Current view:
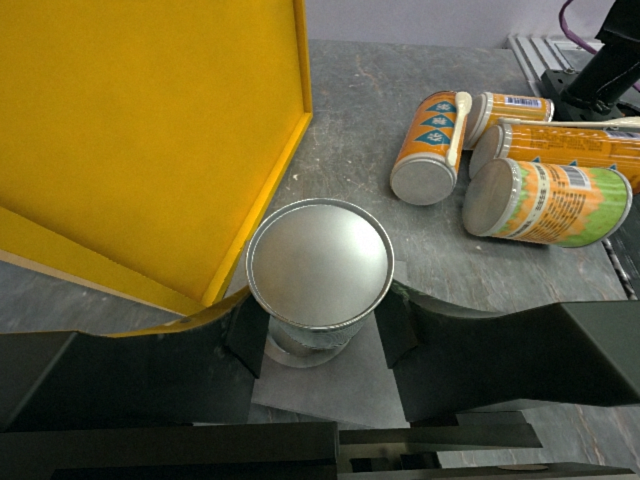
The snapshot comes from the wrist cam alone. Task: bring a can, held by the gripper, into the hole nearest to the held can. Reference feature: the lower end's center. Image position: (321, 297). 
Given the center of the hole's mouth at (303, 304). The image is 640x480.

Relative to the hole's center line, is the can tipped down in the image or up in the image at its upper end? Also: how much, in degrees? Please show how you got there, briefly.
Lower end at (321, 297)
50 mm back along its center line: (320, 265)
If it were straight, that would be at (318, 269)
The difference has a component of 3.9 px up in the image
At about 1.81 px/mm, that's 3.9 / 1.81 = 2.2 mm
Its upper end leans asin(2.2 / 50) = 3° that way, so its lower end points down in the image
=> up, 3°

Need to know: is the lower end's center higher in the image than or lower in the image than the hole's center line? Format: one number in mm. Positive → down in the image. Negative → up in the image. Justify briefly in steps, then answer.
Lower end at (321, 297), hole at (303, 304)
Gap along the axis ≈ 18.9 mm
Pushed straight in, it lands at (322, 304)
Its miss has a component of 0.3 px up in the image
Scale that way ≈ 1.29 px/mm
Offset = 0.3 / 1.29 = 0.2 mm
=> -0.2
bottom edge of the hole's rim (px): (301, 355)
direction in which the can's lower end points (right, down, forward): [0.02, 0.55, 0.83]
